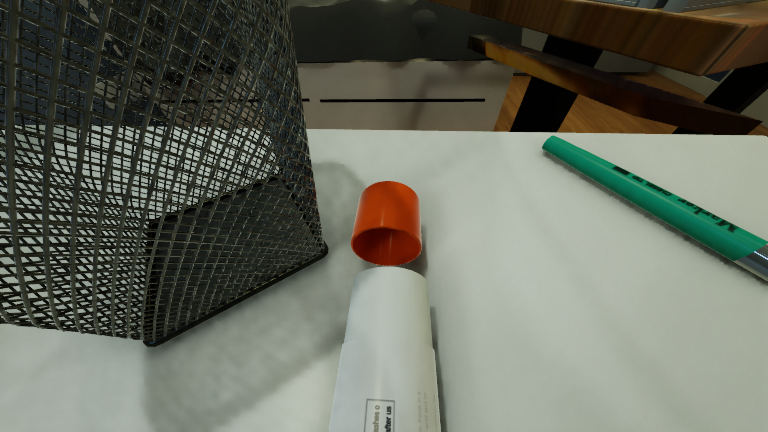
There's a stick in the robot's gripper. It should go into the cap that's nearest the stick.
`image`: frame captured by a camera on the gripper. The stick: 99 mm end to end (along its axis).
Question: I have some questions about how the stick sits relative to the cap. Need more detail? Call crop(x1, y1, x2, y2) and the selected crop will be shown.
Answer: crop(240, 82, 590, 432)
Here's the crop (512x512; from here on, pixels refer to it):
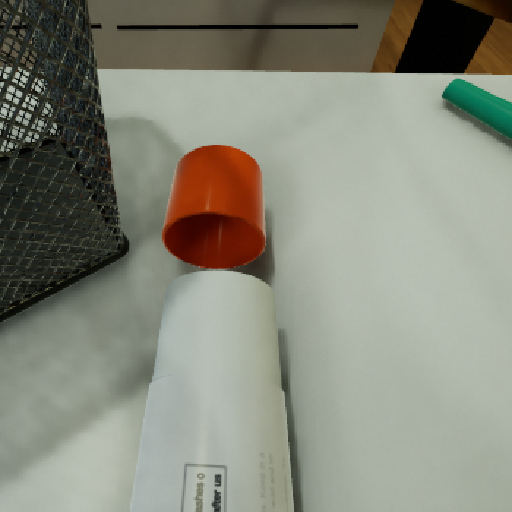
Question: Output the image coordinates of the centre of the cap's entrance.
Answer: (213, 243)
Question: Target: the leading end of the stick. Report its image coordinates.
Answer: (220, 297)
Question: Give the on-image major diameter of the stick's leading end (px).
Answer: 109
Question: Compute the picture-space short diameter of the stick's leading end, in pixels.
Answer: 49
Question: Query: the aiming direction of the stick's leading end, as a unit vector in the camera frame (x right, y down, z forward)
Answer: [0.06, -0.74, 0.67]
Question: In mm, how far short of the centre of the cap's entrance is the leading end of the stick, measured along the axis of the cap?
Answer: 15.6 mm
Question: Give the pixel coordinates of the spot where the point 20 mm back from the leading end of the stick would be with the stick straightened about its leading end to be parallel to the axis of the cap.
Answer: (214, 397)
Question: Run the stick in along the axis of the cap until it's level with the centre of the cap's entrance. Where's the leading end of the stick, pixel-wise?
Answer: (223, 240)
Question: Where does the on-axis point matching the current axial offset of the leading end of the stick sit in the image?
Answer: (208, 300)
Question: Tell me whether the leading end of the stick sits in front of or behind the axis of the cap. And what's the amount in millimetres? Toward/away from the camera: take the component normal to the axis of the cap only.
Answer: 1.7 mm in front
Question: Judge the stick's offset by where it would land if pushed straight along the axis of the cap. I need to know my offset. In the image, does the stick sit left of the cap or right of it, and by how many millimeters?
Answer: Right of it, 2.5 mm
